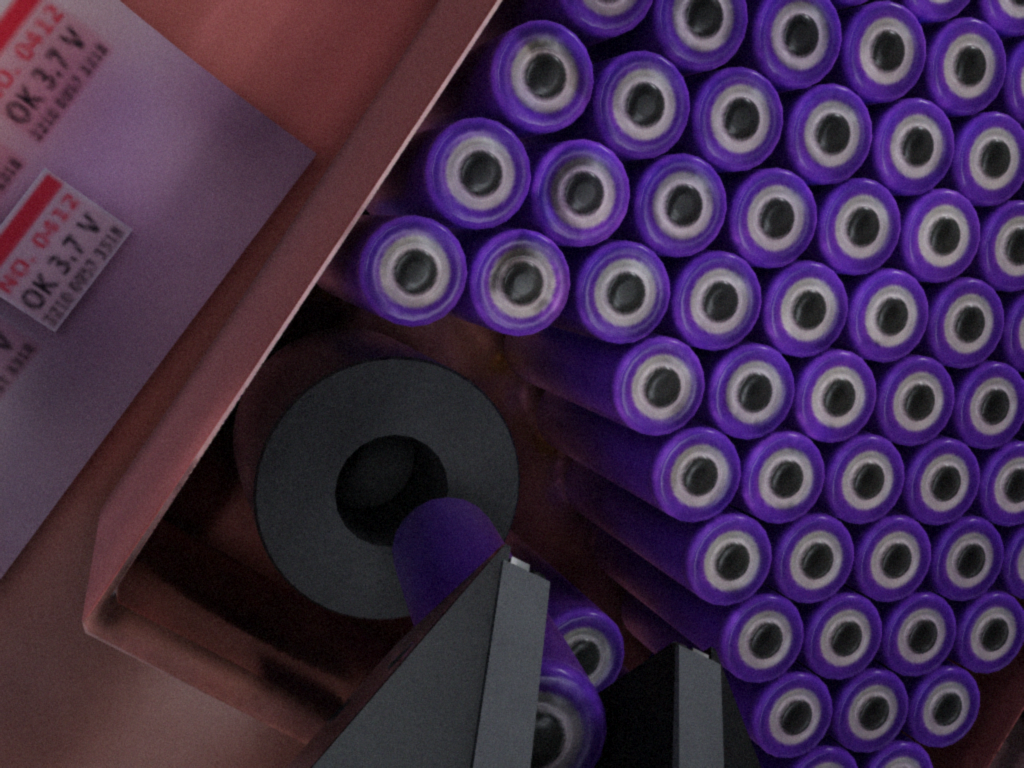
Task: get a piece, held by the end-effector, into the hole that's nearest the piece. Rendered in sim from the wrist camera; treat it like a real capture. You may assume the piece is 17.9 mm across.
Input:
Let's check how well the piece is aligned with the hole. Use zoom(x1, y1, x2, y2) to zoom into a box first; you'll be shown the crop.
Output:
zoom(250, 370, 530, 650)
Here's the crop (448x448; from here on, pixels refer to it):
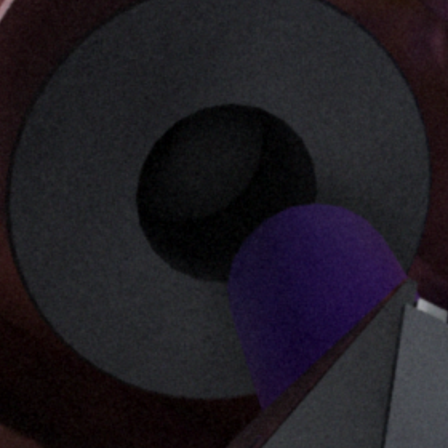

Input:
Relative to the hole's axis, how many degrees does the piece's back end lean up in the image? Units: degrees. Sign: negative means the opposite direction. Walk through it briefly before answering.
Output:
Leading end at (310, 281)
10 mm back along its center line: (326, 315)
If it were straight, that would be at (335, 310)
The difference has a component of 4.1 px down in the image
At about 9.44 px/mm, that's 4.1 / 9.44 = 0.4 mm
Its back end leans asin(0.4 / 10) = 2° that way, so its leading end points up in the image
Final answer: -2

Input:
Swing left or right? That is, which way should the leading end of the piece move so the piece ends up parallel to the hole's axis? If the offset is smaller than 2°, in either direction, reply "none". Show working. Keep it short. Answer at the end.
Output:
Leading end at (310, 281)
10 mm back along its center line: (326, 315)
If it were straight, that would be at (335, 310)
The difference has a component of 9.6 px left
At about 9.54 px/mm, that's 9.6 / 9.54 = 1.0 mm
Its back end leans asin(1.0 / 10) = 6° that way, so its leading end points right
Final answer: left

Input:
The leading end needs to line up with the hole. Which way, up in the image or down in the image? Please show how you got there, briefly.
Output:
Leading end at (310, 281), hole at (228, 193)
Gap along the axis ≈ 12.9 mm
Pushed straight in, it lands at (281, 248)
Its miss has a component of 58.9 px down in the image
Scale that way ≈ 8.54 px/mm
Offset = 58.9 / 8.54 = 6.9 mm
Final answer: up

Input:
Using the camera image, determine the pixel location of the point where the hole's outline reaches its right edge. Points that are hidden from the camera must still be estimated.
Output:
(317, 186)

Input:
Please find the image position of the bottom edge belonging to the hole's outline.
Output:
(229, 282)

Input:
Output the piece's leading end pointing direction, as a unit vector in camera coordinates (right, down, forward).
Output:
[-0.22, -0.20, 0.96]
